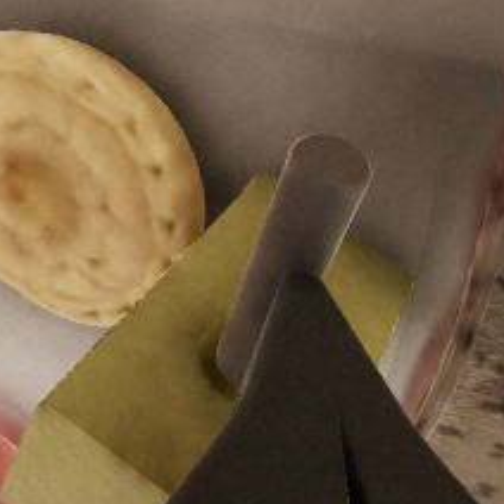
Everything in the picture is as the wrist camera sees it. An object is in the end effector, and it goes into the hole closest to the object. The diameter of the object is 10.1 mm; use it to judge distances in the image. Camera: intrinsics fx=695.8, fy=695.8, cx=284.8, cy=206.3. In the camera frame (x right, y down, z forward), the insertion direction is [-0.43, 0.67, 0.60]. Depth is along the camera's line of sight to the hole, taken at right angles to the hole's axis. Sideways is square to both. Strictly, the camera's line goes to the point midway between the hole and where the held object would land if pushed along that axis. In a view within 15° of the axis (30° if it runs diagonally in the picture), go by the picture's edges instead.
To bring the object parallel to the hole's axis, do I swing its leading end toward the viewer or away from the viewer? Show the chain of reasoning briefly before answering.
Leading end at (244,364)
30 mm back along its center line: (297,241)
If it were straight, that would be at (334,244)
The difference has a component of 15.8 px toward the viewer
At about 4.68 px/mm, that's 15.8 / 4.68 = 3.4 mm
Its rear end leans asin(3.4 / 30) = 7° that way, so its leading end points away from the viewer
Answer: Toward
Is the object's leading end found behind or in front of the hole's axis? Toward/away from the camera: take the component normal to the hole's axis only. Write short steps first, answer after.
Leading end at (244,364), hole at (241,362)
Gap along the axis ≈ 2.0 mm
Pushed straight in, it lands at (239,370)
Its miss has a component of 7.9 px toward the viewer
Scale that way ≈ 4.82 px/mm
Offset = 7.9 / 4.82 = 1.6 mm
Answer: In front
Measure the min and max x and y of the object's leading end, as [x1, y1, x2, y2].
[213, 337, 275, 393]
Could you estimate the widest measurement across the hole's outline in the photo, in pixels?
94
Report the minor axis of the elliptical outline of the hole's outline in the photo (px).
73
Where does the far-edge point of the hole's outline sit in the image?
(262,334)
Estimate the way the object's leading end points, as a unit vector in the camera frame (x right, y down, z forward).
[-0.27, 0.69, 0.67]
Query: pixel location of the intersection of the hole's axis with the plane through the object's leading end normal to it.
(246,355)
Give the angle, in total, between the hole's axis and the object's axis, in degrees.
10
